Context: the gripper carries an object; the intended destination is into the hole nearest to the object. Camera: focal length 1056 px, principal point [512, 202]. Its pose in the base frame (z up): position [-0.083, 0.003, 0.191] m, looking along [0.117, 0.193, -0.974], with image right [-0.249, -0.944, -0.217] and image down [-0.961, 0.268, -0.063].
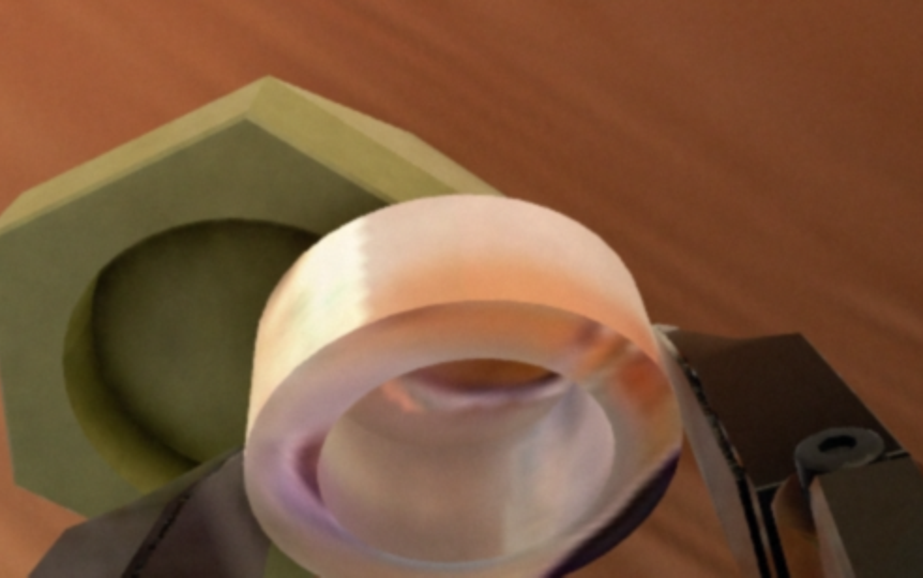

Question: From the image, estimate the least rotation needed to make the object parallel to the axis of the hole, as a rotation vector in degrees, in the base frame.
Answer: [-3, 11, 0]
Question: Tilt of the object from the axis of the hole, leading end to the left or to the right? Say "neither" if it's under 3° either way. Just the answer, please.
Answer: Left
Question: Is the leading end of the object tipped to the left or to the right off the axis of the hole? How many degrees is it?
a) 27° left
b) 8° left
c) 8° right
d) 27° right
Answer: b
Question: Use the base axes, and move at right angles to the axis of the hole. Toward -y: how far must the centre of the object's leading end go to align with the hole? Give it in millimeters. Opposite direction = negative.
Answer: -29.1
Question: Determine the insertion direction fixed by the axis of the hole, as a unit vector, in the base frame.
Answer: [0.52, 0.08, -0.85]
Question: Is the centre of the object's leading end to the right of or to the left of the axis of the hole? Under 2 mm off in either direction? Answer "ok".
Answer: Right
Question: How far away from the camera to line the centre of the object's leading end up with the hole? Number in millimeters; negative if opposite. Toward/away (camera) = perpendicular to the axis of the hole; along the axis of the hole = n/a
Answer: +14.9
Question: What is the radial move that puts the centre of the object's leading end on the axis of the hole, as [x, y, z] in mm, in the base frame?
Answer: [-0.6, 29.1, 2.5]
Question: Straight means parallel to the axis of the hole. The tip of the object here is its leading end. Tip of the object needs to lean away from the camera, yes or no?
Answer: Yes
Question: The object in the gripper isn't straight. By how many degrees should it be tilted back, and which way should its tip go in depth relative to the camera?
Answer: 8°, tip away from the camera
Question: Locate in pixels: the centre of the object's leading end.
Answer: [454, 355]
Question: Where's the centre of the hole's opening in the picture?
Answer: [252, 385]
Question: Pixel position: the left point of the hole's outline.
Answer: [62, 351]
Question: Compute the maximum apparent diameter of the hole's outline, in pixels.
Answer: 377
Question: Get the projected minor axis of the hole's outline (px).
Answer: 306
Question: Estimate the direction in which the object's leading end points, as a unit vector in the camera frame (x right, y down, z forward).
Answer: [-0.13, -0.57, 0.81]
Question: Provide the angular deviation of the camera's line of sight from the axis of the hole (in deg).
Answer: 37
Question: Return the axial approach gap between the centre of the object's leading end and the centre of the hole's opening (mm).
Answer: 6.7
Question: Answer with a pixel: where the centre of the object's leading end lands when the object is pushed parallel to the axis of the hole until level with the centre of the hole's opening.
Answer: [455, 327]
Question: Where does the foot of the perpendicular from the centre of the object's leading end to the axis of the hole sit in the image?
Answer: [242, 414]
